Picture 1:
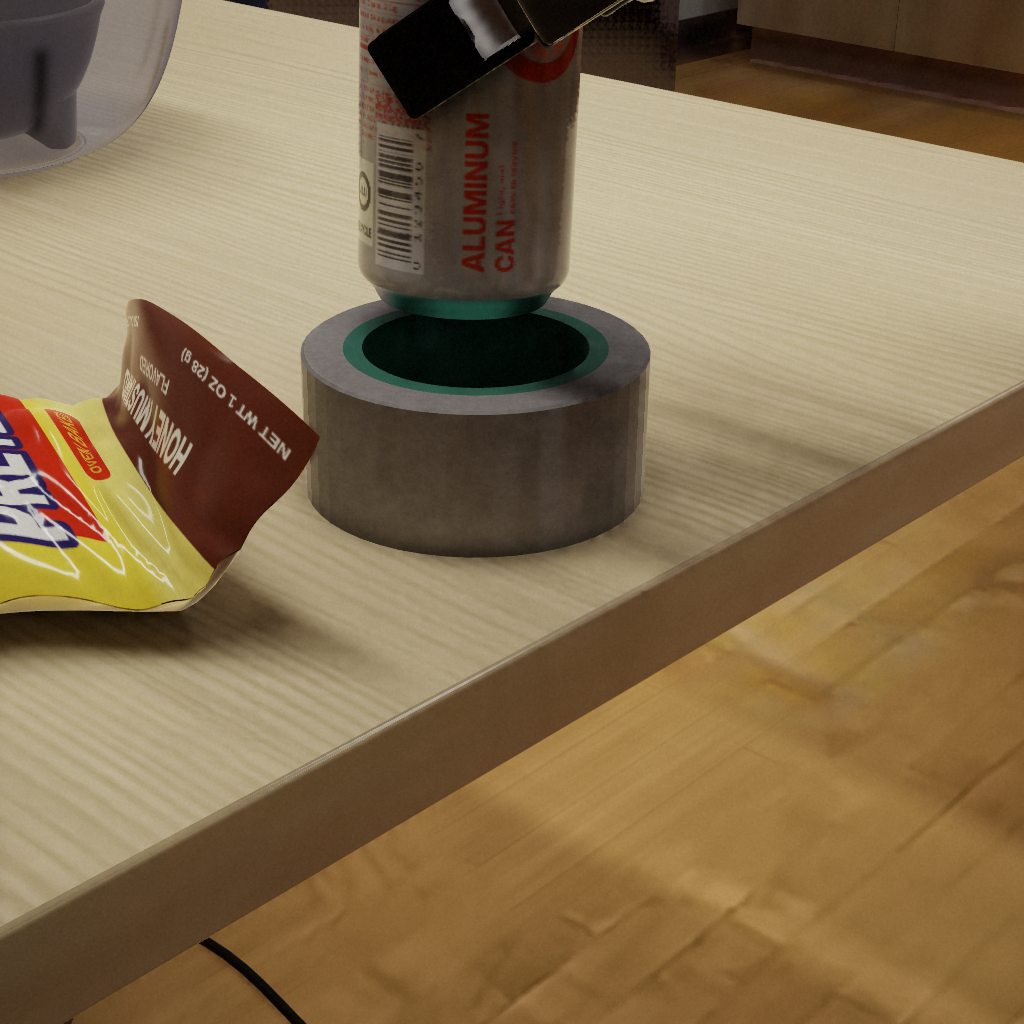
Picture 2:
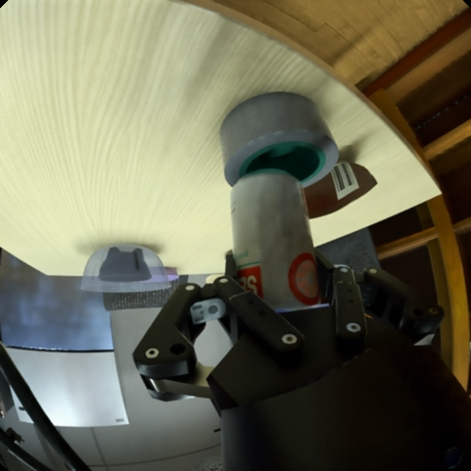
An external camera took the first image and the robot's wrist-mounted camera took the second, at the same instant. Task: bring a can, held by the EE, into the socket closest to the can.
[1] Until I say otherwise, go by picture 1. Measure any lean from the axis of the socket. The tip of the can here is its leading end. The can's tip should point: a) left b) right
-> b
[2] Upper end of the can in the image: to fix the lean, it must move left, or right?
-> left
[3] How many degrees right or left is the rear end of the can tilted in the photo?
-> 2° right.
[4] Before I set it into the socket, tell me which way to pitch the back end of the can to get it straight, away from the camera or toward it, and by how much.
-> Toward the camera by 4°
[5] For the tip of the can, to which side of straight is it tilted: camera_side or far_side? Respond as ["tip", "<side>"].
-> ["tip", "camera_side"]
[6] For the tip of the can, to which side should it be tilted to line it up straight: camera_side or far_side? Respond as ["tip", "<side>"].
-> ["tip", "far_side"]
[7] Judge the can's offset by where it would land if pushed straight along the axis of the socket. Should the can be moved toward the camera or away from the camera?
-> toward the camera
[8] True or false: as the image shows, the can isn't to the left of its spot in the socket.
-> False
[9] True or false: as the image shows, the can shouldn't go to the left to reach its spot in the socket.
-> True
